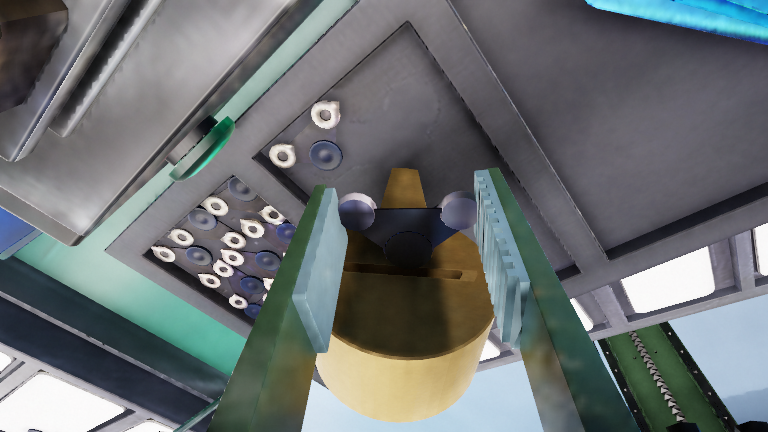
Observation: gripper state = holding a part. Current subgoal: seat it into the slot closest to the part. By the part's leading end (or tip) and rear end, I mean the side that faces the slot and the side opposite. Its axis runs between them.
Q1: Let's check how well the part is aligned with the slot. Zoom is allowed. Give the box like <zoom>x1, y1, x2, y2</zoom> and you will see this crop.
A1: <zoom>280, 120, 550, 390</zoom>
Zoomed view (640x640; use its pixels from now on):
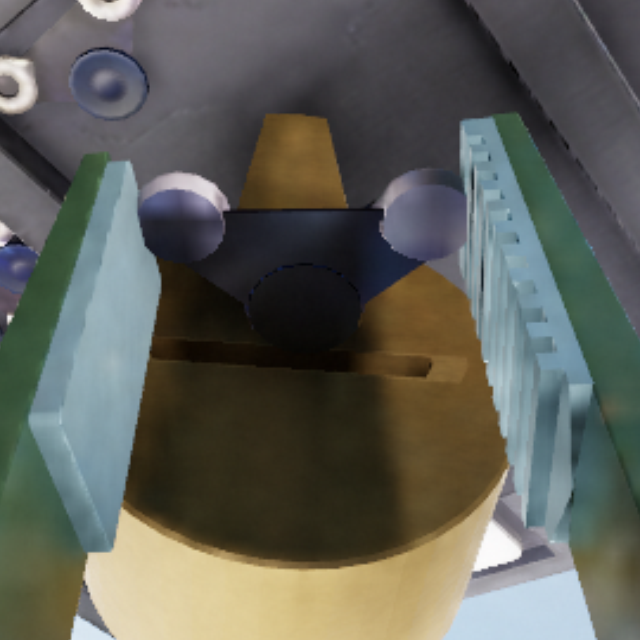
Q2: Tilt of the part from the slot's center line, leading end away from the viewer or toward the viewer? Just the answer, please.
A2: Toward
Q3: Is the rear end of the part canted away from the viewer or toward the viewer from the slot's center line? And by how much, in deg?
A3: Away, 4.3°
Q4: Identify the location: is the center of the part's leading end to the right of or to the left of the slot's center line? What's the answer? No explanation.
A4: Right
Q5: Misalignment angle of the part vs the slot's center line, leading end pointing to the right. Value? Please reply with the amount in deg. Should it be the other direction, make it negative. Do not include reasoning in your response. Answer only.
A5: 5.3
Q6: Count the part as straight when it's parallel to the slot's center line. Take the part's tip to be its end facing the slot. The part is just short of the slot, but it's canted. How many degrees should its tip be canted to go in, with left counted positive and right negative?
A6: +5.3°
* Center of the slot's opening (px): (288, 357)
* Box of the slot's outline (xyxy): [143, 337, 434, 378]
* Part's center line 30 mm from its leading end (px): (303, 181)
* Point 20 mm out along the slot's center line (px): (298, 256)
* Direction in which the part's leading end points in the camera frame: [0.05, 0.85, 0.53]
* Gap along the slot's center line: 1 mm
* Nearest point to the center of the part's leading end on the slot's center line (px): (289, 351)
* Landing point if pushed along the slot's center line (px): (304, 358)
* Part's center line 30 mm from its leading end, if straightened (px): (322, 191)
